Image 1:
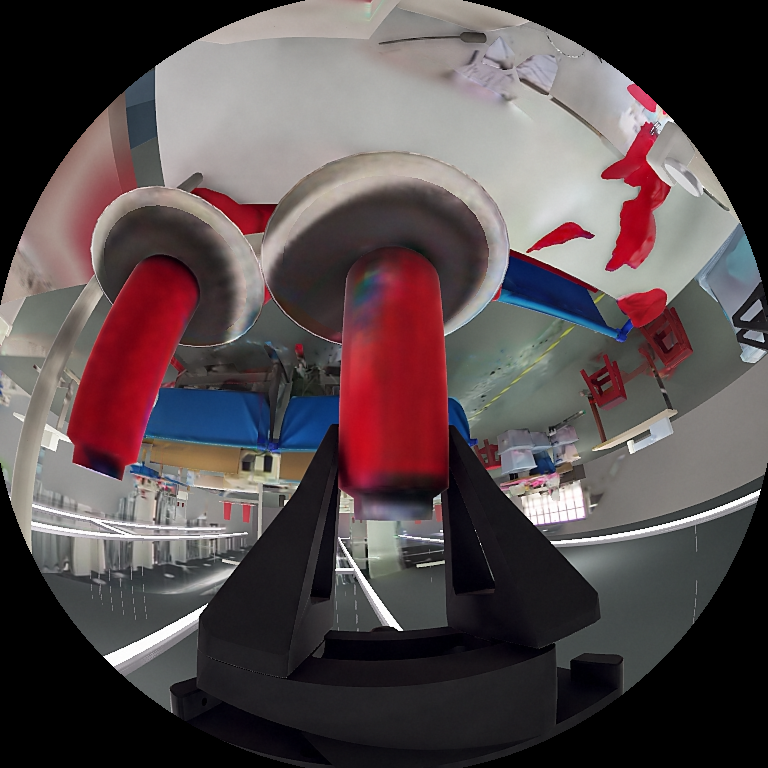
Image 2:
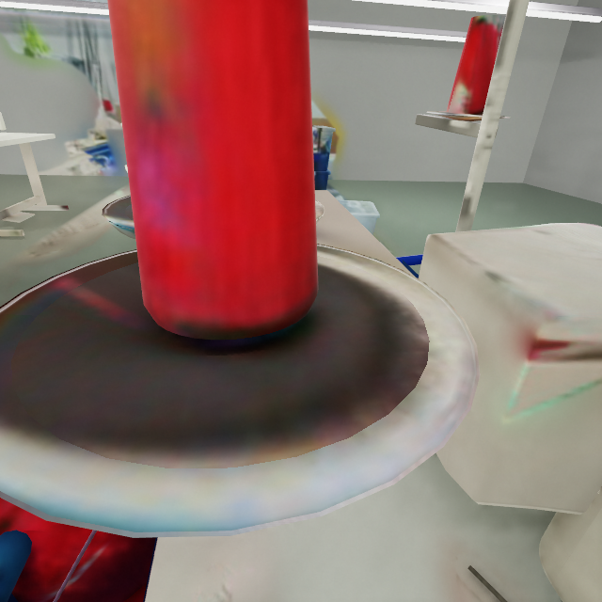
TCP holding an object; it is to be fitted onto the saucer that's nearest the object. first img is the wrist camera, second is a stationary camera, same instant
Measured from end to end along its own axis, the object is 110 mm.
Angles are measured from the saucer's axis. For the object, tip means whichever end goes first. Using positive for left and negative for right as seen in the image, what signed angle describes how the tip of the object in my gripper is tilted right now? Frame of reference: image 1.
-4°

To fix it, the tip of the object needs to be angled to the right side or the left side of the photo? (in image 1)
It needs to be angled to the left side.

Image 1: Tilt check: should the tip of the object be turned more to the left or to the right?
left

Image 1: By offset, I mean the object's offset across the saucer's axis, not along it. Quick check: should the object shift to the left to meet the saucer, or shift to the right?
It should shift to the left.

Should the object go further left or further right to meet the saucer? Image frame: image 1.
left

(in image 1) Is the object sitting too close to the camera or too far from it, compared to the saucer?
Too far

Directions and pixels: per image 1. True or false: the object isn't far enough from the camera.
False
